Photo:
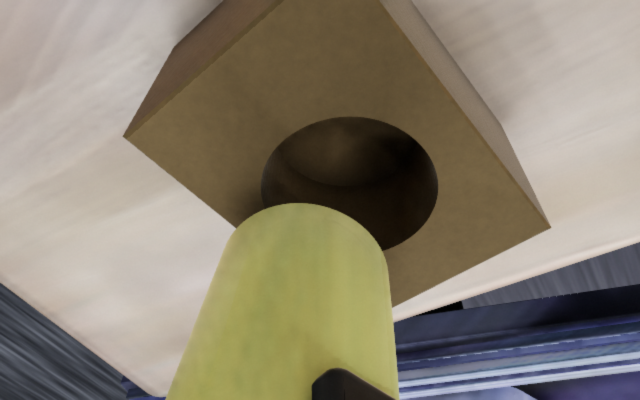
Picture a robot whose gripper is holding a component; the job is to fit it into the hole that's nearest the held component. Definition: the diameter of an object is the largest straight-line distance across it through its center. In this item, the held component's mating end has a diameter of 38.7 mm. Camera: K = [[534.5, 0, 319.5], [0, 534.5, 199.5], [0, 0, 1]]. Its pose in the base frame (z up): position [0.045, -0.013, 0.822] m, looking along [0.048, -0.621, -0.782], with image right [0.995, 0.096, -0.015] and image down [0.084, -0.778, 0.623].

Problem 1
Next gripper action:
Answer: Swing the component's rear end 10° to the far side, pivoting on its leading end. Shift the component 10 mm right and 12 mm to the near side. Then slide it straight in.
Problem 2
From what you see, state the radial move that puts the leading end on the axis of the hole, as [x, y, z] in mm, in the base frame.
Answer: [9.0, 13.0, 0.0]
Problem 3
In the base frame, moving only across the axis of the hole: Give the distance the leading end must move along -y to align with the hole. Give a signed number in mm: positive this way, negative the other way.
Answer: -13
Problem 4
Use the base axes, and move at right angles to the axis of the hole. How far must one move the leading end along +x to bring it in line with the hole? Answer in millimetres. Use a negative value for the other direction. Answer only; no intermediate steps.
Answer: +9
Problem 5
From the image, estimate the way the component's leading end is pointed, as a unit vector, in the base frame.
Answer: [0.05, -0.17, -0.98]
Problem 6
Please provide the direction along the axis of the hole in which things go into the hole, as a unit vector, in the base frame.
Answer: [0.00, 0.00, -1.00]
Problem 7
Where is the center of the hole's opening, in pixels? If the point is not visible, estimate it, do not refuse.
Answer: (349, 193)
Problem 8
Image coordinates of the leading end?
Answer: (304, 275)
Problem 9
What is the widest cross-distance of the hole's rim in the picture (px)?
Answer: 177
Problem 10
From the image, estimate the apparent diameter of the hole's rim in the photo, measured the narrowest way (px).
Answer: 139
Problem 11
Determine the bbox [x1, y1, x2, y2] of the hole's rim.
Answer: [261, 116, 438, 255]
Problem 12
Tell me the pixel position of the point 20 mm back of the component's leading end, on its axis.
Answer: (297, 336)
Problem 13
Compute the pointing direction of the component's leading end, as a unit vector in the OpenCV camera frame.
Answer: [0.05, -0.48, 0.88]
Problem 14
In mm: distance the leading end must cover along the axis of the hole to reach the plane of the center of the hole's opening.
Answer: 15 mm
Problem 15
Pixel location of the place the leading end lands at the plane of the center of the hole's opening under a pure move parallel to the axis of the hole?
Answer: (307, 231)
